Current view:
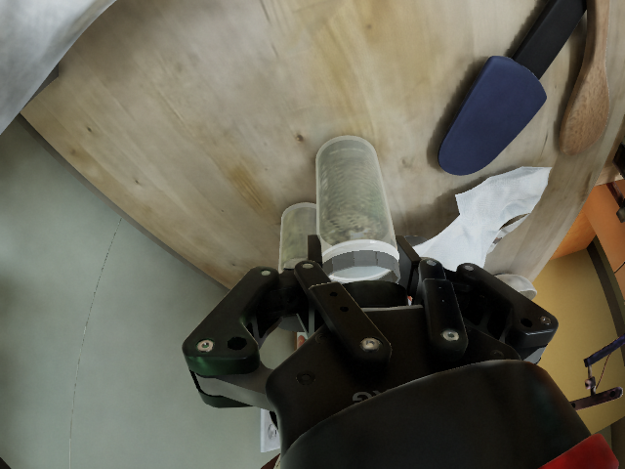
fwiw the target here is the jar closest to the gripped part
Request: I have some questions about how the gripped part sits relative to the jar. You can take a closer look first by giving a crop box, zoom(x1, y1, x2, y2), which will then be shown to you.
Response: zoom(270, 160, 430, 320)
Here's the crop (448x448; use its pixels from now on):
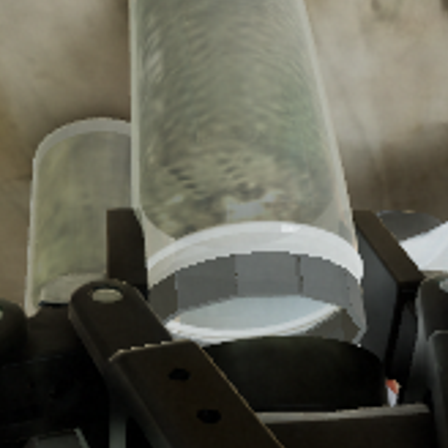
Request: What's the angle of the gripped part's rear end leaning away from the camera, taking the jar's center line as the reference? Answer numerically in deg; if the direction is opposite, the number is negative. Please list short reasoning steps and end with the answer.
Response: Leading end at (257, 391)
10 mm back along its center line: (261, 439)
If it were straight, that would be at (261, 440)
The difference has a component of 0.3 px nearer to the camera
At about 1.52 px/mm, that's 0.3 / 1.52 = 0.2 mm
Its rear end leans asin(0.2 / 10) = 1° that way, so its leading end points further from the camera
Answer: -1
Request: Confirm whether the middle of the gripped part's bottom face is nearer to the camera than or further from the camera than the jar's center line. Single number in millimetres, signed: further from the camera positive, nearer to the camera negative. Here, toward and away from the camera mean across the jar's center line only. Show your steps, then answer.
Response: Leading end at (257, 391), jar at (253, 346)
Gap along the axis ≈ 8.2 mm
Pushed straight on, it lands at (253, 353)
Its miss has a component of 7.4 px further from the camera
Scale that way ≈ 2.01 px/mm
Offset = 7.4 / 2.01 = 3.7 mm
Answer: +3.7
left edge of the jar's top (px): (141, 358)
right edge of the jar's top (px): (365, 332)
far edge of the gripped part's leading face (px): (261, 432)
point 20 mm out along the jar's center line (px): (263, 443)
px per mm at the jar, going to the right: 5.1
